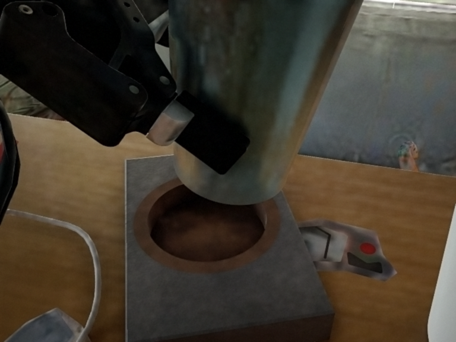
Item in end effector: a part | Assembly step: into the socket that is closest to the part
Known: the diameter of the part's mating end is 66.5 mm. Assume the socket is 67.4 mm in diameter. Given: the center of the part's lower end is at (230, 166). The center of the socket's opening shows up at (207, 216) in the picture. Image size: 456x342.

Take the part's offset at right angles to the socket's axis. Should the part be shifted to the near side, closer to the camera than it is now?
Yes
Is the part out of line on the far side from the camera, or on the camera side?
On the far side from the camera, 16.1 mm.
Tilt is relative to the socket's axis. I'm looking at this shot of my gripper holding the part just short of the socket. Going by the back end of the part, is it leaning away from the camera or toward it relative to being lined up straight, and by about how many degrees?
Toward the camera, 2°
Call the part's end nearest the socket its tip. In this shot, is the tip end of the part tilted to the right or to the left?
It's tilted to the left.
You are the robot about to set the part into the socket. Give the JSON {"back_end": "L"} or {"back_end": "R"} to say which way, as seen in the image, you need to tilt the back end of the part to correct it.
{"back_end": "L"}
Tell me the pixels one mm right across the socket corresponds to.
1.8
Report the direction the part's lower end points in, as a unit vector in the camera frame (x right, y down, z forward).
[-0.14, 0.77, 0.62]
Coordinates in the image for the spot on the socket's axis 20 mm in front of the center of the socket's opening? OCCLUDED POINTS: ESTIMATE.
(206, 189)
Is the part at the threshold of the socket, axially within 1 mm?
no
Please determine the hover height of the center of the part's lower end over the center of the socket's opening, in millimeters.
23.1
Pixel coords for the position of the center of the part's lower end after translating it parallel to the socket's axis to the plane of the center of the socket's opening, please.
(230, 197)
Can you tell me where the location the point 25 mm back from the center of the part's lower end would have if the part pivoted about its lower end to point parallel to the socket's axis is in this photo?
(230, 128)
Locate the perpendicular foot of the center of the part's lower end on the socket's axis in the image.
(206, 184)
